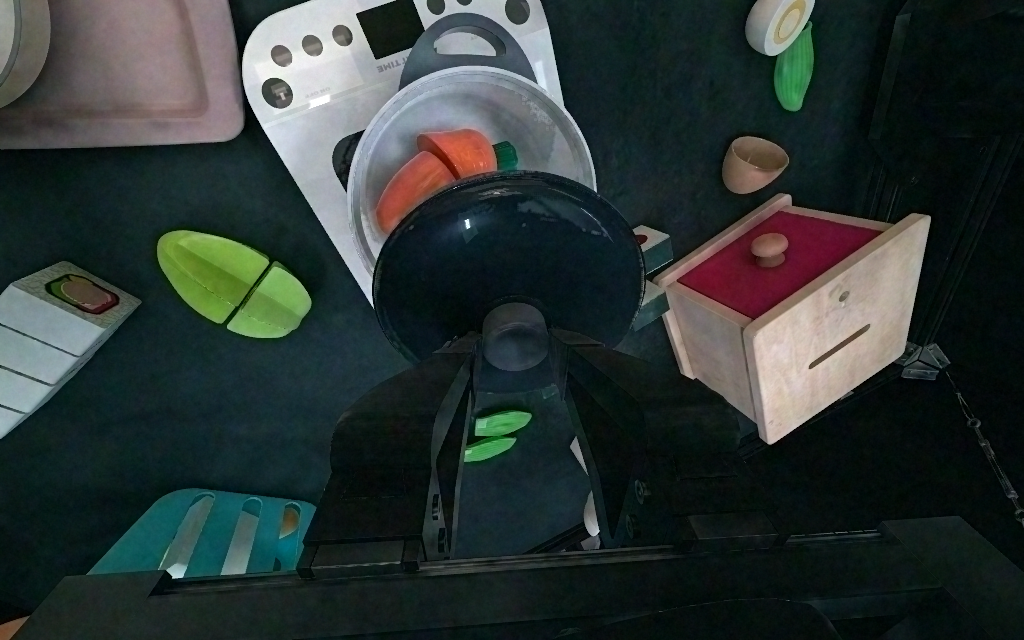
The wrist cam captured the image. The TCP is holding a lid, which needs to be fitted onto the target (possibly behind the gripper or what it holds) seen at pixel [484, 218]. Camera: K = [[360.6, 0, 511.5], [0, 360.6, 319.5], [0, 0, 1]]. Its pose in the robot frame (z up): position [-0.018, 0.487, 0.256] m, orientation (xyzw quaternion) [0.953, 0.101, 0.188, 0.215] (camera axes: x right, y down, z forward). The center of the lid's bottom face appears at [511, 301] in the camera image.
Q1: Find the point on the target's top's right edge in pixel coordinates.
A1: [596, 210]
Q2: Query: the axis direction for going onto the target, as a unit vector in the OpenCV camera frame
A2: [-0.31, -0.45, 0.84]
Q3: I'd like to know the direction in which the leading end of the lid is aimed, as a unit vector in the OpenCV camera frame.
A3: [-0.08, -0.66, 0.75]
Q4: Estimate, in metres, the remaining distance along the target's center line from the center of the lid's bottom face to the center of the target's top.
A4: 0.0263 m
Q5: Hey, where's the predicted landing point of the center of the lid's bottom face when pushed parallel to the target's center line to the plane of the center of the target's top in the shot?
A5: [494, 280]
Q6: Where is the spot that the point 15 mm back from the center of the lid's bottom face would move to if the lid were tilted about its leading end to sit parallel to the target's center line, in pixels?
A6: [522, 316]
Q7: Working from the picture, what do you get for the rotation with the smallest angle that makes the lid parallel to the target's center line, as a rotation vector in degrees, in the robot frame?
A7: [-17, 9, 0]
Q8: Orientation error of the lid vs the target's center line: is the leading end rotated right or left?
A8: right
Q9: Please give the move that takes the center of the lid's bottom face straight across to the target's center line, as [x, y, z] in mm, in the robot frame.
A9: [-12.9, 28.6, 0.0]
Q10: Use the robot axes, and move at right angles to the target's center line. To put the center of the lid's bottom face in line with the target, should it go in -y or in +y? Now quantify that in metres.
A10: 0.0286 m +y
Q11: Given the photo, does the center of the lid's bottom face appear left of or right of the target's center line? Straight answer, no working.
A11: right
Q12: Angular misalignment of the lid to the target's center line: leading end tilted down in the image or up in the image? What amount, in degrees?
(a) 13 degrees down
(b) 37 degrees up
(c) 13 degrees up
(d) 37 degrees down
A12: c
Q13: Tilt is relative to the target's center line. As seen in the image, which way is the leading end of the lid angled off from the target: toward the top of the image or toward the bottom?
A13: top
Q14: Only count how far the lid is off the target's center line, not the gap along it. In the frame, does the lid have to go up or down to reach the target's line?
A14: It has to go up in the frame.
